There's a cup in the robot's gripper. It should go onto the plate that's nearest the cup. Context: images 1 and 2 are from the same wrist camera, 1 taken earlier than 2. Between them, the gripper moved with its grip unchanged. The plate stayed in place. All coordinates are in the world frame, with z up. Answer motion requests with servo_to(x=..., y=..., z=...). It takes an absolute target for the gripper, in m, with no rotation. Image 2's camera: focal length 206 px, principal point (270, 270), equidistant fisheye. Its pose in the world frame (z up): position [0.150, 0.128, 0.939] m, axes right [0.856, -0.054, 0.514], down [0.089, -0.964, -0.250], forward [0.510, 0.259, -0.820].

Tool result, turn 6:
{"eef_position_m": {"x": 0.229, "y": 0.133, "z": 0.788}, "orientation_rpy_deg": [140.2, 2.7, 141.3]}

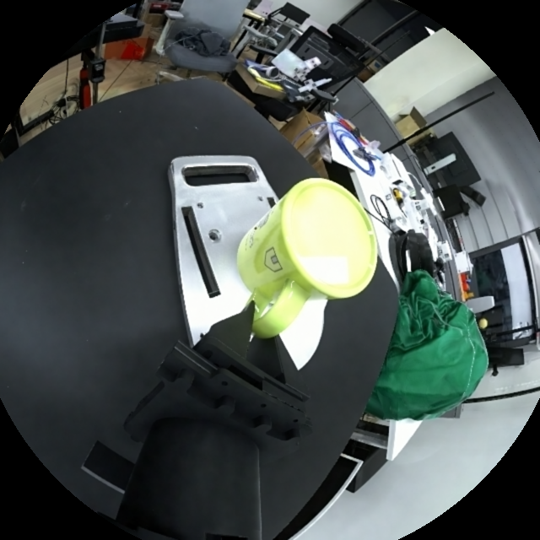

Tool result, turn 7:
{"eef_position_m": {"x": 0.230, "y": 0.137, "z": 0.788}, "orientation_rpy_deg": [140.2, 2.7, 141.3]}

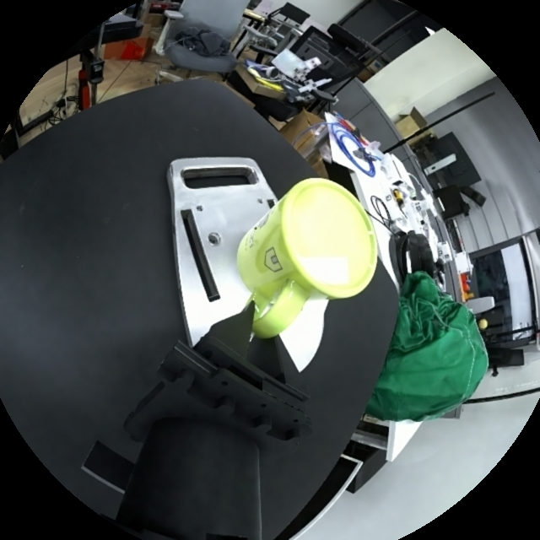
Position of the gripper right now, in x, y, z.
{"x": 0.230, "y": 0.137, "z": 0.788}
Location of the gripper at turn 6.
{"x": 0.229, "y": 0.133, "z": 0.788}
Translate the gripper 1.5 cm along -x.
servo_to(x=0.215, y=0.137, z=0.788)
